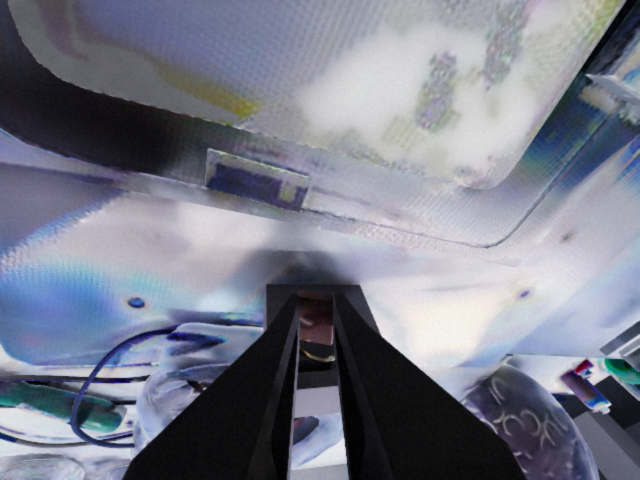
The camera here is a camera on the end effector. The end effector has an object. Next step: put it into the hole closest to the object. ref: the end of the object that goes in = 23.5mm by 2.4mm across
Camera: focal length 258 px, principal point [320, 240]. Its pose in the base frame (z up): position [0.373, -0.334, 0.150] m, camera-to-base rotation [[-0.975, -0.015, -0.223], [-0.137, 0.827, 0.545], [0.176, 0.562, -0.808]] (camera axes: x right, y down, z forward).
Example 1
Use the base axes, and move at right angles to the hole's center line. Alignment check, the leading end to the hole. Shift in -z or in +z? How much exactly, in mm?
+z, 2.1 mm

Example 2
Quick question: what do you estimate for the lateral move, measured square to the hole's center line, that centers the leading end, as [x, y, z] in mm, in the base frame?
[4.7, -0.2, 2.1]

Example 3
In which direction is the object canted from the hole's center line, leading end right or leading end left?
right

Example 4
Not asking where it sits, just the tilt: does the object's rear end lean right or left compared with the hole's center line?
left

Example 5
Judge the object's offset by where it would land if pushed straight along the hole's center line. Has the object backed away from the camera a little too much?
Yes

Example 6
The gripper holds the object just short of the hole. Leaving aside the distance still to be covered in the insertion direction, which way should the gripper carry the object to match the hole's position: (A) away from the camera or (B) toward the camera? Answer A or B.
B

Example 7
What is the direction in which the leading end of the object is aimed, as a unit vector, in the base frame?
[-0.15, 0.99, 0.03]

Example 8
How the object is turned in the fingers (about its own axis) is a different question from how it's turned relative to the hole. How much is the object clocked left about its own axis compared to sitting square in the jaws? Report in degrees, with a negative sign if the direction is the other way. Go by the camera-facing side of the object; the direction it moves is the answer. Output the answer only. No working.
14

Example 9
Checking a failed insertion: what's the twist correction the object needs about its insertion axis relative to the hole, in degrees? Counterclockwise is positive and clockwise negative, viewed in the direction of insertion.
23°

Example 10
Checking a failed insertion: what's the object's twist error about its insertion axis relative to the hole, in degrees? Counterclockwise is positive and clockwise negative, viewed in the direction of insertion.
-23°

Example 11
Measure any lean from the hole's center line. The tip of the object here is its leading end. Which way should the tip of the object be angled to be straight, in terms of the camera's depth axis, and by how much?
Toward the camera, 3°

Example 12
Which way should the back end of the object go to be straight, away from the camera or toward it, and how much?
Away from the camera, 3 degrees.
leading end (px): [317, 360]
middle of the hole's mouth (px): [308, 365]
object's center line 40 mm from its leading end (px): [315, 306]
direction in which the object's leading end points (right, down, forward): [0.02, 0.83, 0.55]
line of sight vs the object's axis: 32°
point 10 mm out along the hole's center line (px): [311, 354]

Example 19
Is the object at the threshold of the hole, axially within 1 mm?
yes
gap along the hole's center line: 0.7 mm
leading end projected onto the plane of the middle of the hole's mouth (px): [317, 361]
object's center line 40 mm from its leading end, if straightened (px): [332, 307]
